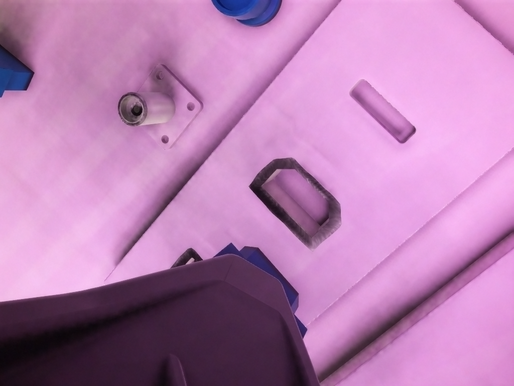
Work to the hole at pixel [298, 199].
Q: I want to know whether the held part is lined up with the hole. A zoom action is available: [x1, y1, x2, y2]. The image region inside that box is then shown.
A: [130, 126, 390, 386]
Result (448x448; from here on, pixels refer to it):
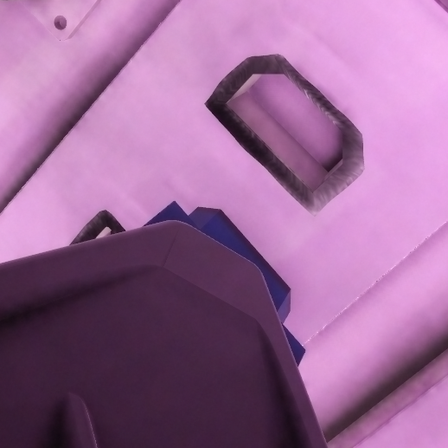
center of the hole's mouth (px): (290, 126)
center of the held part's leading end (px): (233, 267)
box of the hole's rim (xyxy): [229, 73, 342, 190]
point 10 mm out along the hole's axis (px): (272, 141)
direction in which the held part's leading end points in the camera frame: [0.33, -0.21, 0.92]

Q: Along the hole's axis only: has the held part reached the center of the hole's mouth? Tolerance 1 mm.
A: no
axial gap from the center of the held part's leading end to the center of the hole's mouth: 23 mm
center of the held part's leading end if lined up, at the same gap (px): (242, 167)
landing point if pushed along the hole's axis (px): (281, 208)

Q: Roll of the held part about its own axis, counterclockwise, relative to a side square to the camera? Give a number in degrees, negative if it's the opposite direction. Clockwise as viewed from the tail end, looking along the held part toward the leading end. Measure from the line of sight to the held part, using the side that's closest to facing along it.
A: -9.9

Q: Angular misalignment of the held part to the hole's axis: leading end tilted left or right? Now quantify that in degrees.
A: right, 0.5 degrees

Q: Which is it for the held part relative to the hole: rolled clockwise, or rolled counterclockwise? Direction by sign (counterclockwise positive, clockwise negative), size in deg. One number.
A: -3.6

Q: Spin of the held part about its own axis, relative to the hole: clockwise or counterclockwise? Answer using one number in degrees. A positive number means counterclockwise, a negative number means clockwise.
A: -3.6

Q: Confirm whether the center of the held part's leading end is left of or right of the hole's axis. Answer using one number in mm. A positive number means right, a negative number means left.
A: -1

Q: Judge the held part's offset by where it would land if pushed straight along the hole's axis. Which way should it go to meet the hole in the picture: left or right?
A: Right

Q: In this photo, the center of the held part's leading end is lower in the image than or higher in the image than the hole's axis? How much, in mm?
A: lower, 13 mm

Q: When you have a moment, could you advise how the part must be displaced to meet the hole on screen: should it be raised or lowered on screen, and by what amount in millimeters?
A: Raised, 13 mm
